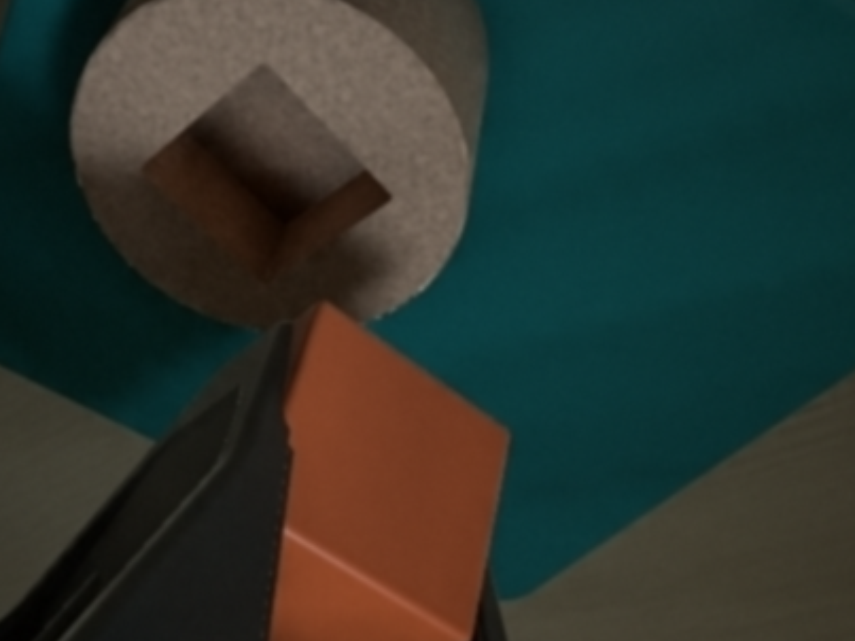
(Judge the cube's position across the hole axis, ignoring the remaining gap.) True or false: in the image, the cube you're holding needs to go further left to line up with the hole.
True
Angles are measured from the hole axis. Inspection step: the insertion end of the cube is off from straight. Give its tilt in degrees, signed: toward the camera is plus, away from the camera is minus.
6°
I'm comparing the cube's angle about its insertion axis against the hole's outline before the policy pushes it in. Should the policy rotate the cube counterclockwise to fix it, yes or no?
No.
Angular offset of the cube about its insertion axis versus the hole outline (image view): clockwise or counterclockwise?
counterclockwise
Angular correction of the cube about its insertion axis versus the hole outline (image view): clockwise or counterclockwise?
clockwise
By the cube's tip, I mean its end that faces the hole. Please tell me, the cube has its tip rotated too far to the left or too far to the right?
Too far to the right.
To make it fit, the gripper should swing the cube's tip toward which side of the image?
Left
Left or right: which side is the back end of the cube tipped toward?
Left
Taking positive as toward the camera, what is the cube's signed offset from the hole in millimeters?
+7.5 mm
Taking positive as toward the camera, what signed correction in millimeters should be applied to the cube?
-7.5 mm
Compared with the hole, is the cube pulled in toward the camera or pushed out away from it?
Pulled in
